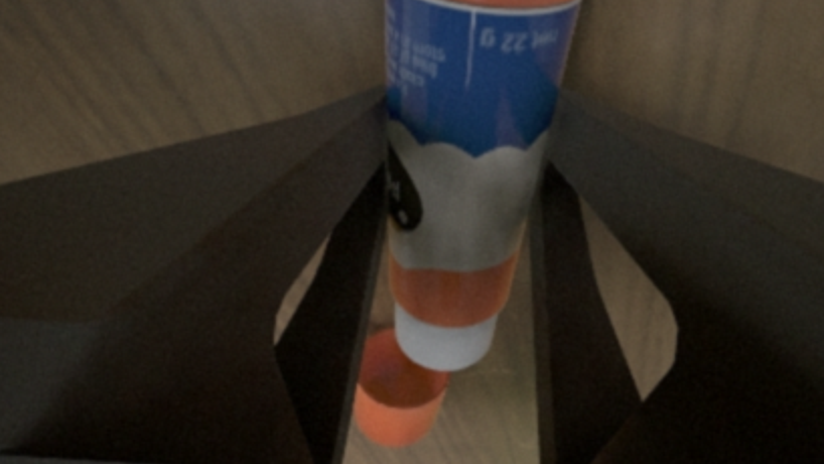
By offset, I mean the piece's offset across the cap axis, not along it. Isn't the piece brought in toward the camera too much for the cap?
Yes

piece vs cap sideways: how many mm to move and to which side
8.6 mm, left

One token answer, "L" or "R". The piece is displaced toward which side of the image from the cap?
R

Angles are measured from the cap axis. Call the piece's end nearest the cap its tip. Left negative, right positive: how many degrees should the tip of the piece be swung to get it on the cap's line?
-5°
